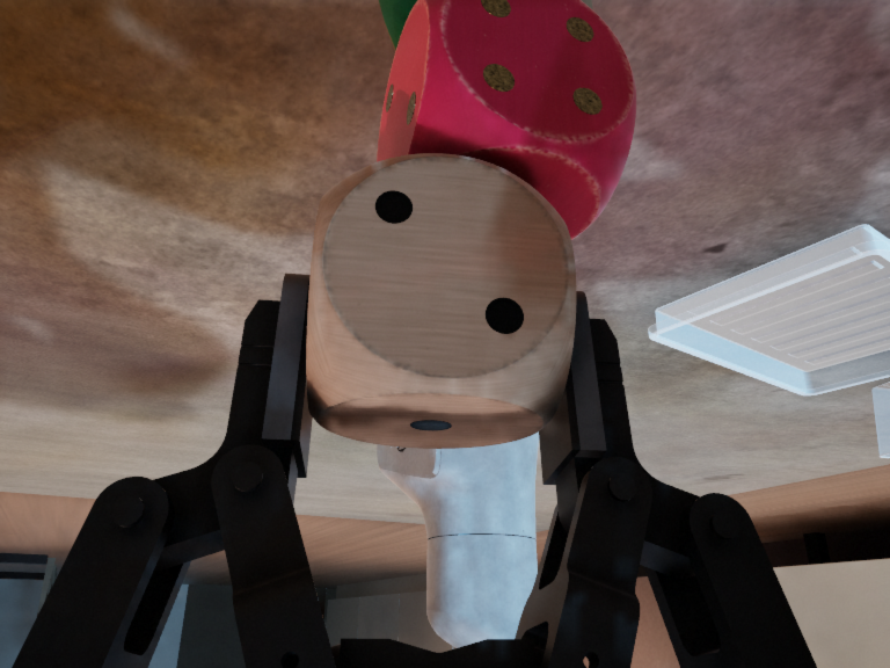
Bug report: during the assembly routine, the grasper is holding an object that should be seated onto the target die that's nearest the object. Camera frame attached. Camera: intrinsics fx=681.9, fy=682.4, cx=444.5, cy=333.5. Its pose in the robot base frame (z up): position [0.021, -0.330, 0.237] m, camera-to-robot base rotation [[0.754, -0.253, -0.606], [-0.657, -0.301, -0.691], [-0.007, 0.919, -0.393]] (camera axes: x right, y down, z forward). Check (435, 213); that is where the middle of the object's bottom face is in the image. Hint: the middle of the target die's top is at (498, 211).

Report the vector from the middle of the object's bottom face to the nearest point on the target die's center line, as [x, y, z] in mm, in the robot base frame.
[10.4, -10.3, 0.0]
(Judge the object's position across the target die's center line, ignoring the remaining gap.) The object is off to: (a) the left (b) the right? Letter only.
a
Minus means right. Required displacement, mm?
-14.6 mm
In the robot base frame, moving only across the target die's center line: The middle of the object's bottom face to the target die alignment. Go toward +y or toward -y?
-y
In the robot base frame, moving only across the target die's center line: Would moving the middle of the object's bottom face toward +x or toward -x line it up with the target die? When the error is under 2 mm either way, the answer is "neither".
+x
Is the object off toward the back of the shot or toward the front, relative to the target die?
Toward the front
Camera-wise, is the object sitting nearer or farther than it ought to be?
nearer
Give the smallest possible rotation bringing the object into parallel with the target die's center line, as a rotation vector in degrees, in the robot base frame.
[-1, 1, 0]
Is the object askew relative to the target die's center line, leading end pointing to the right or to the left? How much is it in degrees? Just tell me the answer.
0°
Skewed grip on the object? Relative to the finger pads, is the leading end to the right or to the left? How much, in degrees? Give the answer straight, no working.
0°
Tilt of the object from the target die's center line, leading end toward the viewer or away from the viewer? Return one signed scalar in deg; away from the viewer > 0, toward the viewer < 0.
-2
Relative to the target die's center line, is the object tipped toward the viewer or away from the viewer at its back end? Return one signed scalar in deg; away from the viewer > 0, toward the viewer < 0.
2
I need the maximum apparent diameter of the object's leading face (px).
212
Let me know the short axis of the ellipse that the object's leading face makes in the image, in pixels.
114
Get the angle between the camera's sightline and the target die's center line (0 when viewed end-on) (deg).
57
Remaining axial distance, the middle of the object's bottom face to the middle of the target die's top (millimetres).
1.2 mm
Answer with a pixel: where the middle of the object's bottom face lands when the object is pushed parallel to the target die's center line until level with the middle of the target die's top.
(435, 209)
